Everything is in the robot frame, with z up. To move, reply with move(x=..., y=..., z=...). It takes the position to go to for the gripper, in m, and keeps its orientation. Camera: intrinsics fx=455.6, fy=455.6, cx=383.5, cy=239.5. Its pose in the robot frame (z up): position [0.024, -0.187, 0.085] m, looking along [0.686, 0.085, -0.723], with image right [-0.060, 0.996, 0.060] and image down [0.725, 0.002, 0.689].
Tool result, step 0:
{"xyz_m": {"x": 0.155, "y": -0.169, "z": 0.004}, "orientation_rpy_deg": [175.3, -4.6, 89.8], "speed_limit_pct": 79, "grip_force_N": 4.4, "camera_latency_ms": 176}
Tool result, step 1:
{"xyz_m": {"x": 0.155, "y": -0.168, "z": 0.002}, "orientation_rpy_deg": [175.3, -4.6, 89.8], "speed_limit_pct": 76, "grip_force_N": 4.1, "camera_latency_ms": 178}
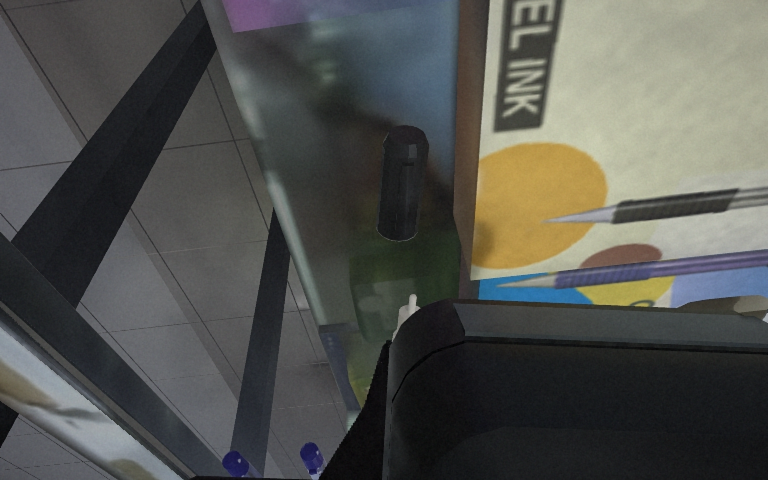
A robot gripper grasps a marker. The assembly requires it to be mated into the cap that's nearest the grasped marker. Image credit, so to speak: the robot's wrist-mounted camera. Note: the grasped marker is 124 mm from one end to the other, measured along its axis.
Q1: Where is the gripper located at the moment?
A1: {"x": 0.155, "y": -0.168, "z": 0.002}
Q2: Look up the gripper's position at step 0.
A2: {"x": 0.155, "y": -0.169, "z": 0.004}
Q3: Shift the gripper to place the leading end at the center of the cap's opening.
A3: move(x=0.125, y=-0.176, z=0.006)
